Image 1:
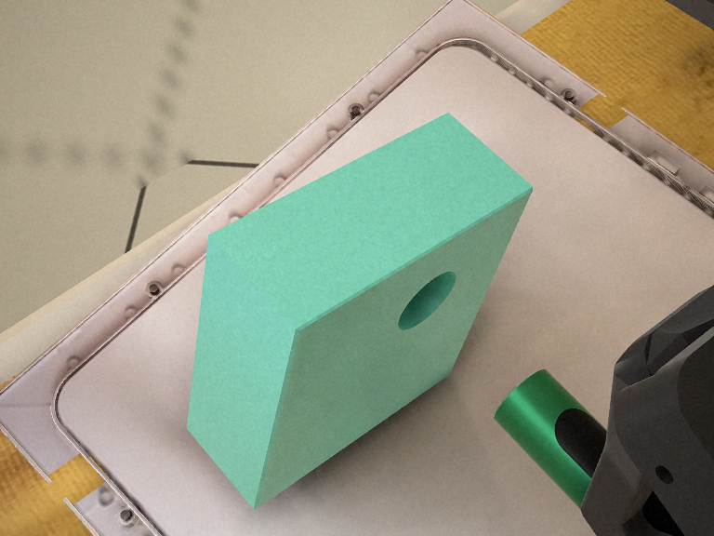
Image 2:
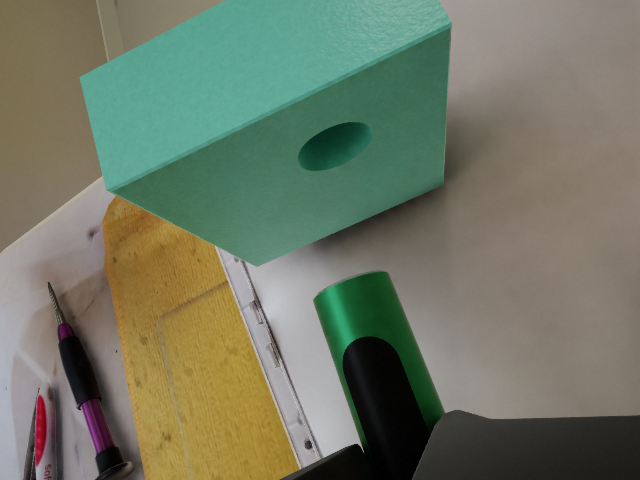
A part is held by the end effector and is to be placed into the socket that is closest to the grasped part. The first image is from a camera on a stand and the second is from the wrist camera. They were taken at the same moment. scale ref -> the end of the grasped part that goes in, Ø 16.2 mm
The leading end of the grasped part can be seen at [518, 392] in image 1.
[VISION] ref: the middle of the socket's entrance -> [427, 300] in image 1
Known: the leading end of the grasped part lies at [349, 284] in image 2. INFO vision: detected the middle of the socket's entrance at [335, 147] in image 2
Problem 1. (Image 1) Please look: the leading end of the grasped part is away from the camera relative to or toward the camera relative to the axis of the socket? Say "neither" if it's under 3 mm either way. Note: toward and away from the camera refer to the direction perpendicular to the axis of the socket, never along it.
Toward
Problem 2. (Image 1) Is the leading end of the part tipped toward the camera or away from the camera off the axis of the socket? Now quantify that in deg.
Away, 1°
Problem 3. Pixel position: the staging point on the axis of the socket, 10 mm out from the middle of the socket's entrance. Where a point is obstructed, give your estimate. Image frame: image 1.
[455, 328]
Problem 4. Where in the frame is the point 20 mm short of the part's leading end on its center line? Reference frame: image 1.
[583, 458]
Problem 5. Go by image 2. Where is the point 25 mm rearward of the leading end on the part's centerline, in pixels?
[397, 412]
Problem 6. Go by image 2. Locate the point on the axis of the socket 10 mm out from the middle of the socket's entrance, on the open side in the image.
[350, 182]
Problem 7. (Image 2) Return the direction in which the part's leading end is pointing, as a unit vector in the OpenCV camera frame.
[-0.32, -0.89, 0.32]
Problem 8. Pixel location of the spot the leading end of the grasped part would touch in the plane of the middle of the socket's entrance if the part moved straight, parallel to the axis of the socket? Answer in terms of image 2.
[292, 142]
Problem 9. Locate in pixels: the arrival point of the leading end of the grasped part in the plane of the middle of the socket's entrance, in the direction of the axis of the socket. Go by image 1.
[413, 289]
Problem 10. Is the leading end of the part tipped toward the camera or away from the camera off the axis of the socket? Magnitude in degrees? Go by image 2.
Away, 1°
